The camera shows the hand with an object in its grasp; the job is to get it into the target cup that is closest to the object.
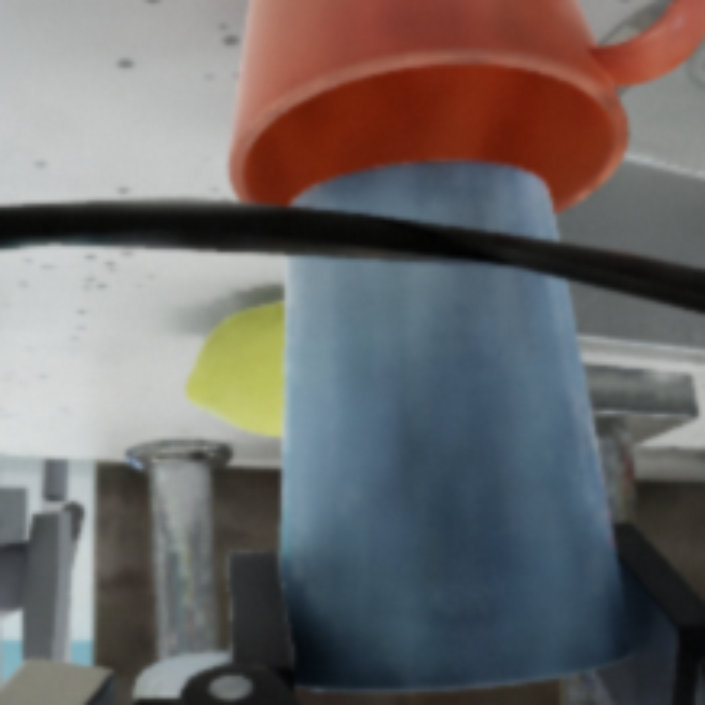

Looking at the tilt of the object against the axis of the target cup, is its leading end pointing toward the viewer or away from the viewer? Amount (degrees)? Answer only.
Toward, 10°

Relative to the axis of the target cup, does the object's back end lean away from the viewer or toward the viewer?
Away

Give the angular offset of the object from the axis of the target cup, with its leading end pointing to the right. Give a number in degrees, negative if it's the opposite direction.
+1
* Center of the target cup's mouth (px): (430, 167)
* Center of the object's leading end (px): (416, 199)
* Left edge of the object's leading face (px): (285, 213)
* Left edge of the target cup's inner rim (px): (246, 190)
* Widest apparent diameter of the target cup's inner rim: 373 px
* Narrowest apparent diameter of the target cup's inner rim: 173 px
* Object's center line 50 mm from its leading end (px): (447, 552)
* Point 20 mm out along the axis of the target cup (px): (446, 295)
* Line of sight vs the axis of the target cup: 63°
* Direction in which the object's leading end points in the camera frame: [-0.06, -0.99, 0.14]
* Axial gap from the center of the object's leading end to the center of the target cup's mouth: 4.9 mm
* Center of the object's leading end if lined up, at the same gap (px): (434, 197)
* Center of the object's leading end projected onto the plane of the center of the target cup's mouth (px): (413, 169)
